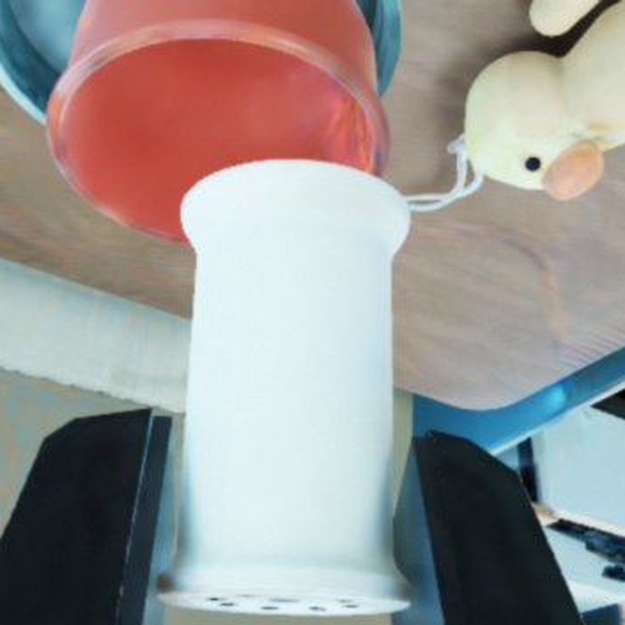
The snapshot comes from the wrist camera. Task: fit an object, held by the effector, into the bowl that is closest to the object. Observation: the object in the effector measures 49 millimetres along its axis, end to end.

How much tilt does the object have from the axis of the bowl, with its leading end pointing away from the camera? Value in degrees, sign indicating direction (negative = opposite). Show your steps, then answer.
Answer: Leading end at (295, 215)
30 mm back along its center line: (288, 441)
If it were straight, that would be at (289, 427)
The difference has a component of 17.0 px further from the camera
At about 3.46 px/mm, that's 17.0 / 3.46 = 4.9 mm
Its back end leans asin(4.9 / 30) = 9° that way, so its leading end points nearer to the camera
=> -9
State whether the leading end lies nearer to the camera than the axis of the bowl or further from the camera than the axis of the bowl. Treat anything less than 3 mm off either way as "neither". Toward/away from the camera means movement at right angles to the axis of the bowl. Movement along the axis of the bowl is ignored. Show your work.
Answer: Leading end at (295, 215), bowl at (219, 155)
Gap along the axis ≈ 12.1 mm
Pushed straight in, it lands at (297, 142)
Its miss has a component of 18.1 px nearer to the camera
Scale that way ≈ 4.76 px/mm
Offset = 18.1 / 4.76 = 3.8 mm
=> Nearer
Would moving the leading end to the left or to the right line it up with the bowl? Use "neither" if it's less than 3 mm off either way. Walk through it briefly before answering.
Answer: Leading end at (295, 215), bowl at (219, 155)
Gap along the axis ≈ 12.1 mm
Pushed straight in, it lands at (297, 142)
Its miss has a component of 77.1 px to the right
Scale that way ≈ 7.36 px/mm
Offset = 77.1 / 7.36 = 10.5 mm
=> Left
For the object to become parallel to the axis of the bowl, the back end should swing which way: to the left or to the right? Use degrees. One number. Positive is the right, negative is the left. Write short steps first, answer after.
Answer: Leading end at (295, 215)
30 mm back along its center line: (288, 441)
If it were straight, that would be at (289, 427)
The difference has a component of 0.8 px to the right
At about 8.5 px/mm, that's 0.8 / 8.5 = 0.1 mm
Its back end leans asin(0.1 / 30) = 0° that way
=> 0
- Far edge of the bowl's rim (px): (219, 243)
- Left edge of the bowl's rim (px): (63, 146)
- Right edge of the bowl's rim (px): (374, 164)
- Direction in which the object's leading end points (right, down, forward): [0.03, -0.95, 0.32]
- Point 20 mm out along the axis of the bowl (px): (210, 278)
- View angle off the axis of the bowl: 51°
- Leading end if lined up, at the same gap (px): (214, 227)
